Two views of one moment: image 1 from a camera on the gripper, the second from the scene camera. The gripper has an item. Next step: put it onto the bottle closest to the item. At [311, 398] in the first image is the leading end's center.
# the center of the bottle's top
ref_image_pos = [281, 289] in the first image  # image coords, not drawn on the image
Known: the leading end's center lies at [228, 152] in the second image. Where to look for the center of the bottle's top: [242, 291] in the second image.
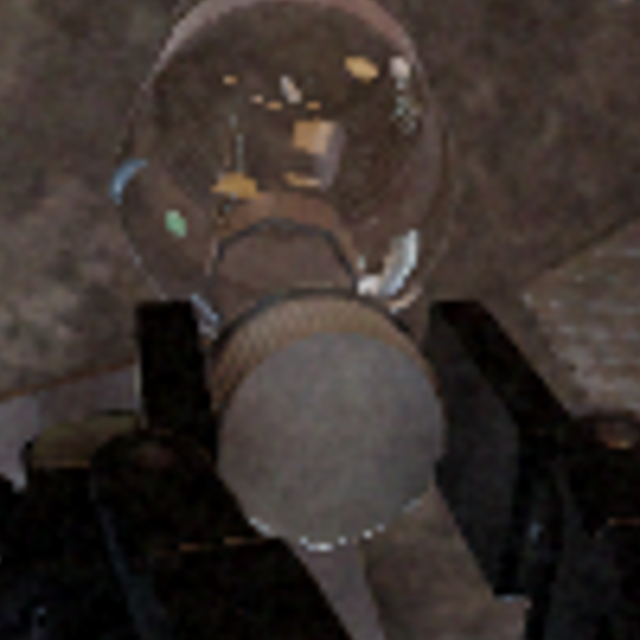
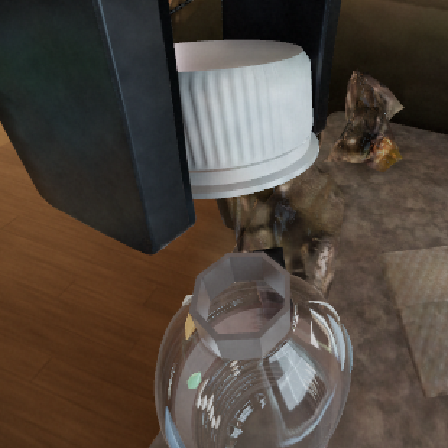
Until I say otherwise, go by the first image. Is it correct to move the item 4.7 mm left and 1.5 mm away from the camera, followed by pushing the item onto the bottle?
No. Swing the item's back end 10° left and 10° away from the camera, pivoting on its leading end. Then make that move, and push it straight on.

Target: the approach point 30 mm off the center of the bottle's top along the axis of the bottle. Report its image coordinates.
[276, 380]

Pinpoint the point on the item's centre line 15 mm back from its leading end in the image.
[332, 440]

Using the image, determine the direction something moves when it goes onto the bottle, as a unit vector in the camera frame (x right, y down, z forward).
[0.14, -0.35, 0.93]

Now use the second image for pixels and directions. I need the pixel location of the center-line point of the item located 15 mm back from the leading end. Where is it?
[211, 56]

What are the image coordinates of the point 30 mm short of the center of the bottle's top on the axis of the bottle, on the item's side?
[224, 203]

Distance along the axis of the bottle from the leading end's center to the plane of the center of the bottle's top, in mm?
37.4 mm

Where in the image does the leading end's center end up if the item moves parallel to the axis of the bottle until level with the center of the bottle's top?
[248, 274]

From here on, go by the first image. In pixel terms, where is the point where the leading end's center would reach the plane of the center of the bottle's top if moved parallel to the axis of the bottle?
[311, 280]
